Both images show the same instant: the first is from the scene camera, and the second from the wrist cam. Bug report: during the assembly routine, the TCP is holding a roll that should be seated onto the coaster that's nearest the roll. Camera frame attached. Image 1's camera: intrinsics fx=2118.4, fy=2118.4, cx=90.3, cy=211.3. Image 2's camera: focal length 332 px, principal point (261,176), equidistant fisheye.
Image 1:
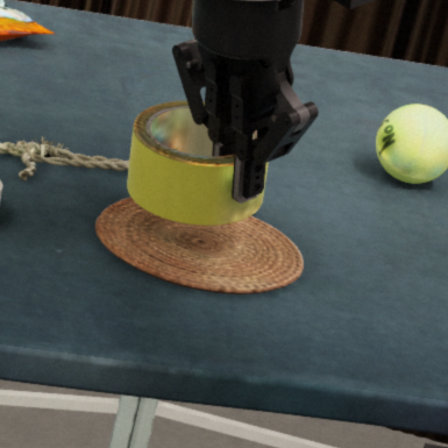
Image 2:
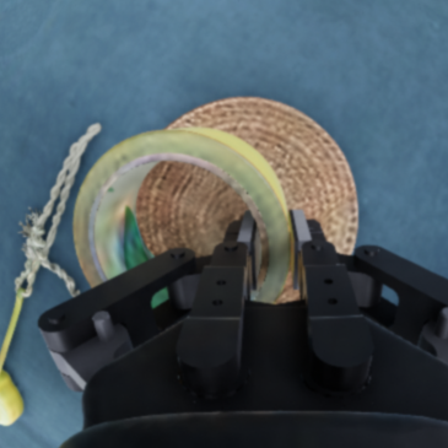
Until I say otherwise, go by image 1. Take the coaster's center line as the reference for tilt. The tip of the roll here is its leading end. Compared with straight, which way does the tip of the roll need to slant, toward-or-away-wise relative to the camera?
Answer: Toward the camera
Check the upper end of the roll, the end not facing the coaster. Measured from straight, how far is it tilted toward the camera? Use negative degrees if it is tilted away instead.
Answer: 7°
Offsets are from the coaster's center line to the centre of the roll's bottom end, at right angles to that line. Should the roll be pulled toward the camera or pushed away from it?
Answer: pulled
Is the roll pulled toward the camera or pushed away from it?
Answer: pushed
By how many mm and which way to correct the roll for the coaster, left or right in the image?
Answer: 11.4 mm right
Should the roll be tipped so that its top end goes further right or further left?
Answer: right
